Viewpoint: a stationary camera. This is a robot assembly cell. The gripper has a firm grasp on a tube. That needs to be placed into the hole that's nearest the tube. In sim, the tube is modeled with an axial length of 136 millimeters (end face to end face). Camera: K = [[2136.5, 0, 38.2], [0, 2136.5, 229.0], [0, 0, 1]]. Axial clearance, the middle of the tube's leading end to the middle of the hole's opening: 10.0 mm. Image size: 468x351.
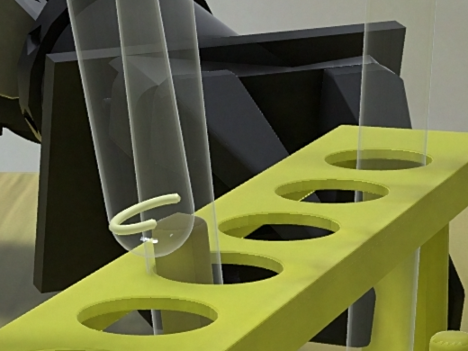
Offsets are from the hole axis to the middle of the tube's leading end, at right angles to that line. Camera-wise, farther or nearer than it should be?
Farther
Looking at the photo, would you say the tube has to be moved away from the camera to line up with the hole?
No
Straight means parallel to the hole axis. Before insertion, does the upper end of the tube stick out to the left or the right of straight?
left
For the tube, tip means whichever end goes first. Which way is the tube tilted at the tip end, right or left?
Right
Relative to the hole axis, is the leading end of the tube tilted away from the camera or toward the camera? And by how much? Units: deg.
Away, 8°
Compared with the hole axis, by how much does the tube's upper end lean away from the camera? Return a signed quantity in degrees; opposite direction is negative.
-8
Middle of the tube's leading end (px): (158, 253)
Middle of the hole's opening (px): (147, 315)
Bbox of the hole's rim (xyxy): [77, 296, 218, 336]
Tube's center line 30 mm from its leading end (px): (127, 80)
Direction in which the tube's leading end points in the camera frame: [0.19, 0.91, 0.36]
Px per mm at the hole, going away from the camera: 1.7
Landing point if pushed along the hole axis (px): (158, 312)
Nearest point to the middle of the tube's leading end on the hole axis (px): (147, 256)
